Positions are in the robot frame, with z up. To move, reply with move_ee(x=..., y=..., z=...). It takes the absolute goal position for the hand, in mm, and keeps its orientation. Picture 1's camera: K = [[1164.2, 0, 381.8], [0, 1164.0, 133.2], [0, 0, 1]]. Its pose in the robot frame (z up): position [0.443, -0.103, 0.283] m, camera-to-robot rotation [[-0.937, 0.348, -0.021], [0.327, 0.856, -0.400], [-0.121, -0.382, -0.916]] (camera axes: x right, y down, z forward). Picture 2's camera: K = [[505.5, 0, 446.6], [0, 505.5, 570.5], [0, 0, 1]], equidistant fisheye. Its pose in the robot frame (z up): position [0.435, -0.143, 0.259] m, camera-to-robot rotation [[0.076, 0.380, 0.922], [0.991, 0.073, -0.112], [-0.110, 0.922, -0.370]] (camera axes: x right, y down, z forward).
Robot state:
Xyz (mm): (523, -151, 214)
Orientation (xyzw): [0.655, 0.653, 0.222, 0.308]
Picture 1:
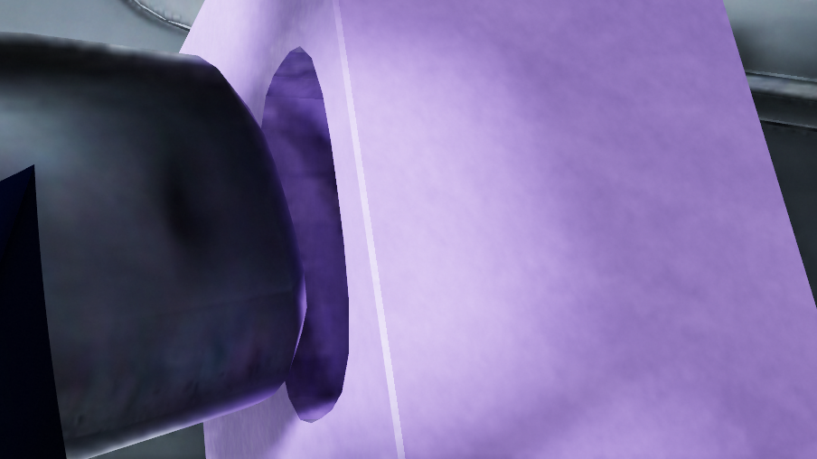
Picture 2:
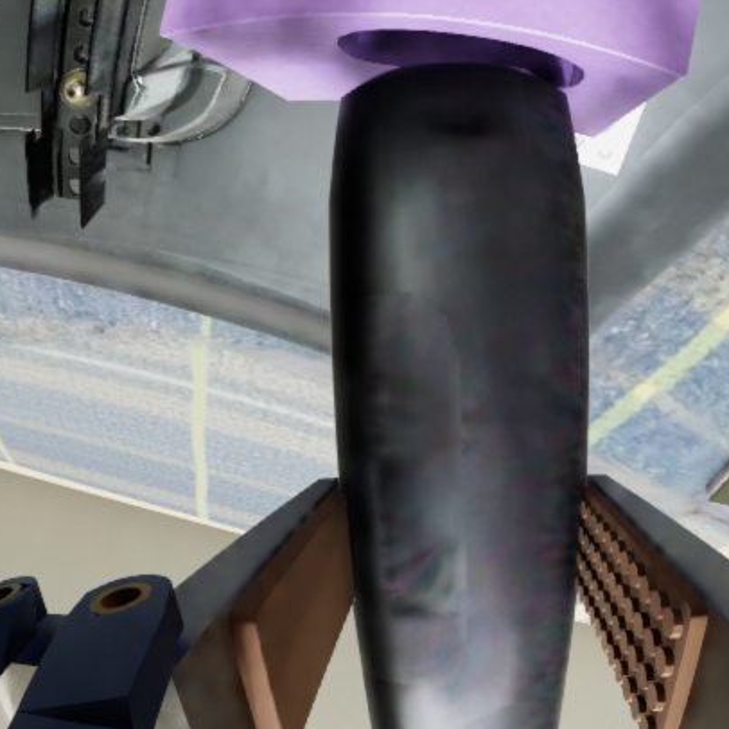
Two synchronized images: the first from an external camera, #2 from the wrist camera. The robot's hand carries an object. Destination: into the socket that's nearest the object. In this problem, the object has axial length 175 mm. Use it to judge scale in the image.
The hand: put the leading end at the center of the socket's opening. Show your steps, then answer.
Now at (523, -151, 214)
Move by (-6, 2, -3)
x: 523 - 6 = 517
y: -151 + 2 = -149
z: 214 - 3 = 211
=> move_ee(x=517, y=-149, z=211)

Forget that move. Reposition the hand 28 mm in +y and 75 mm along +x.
move_ee(x=598, y=-123, z=214)
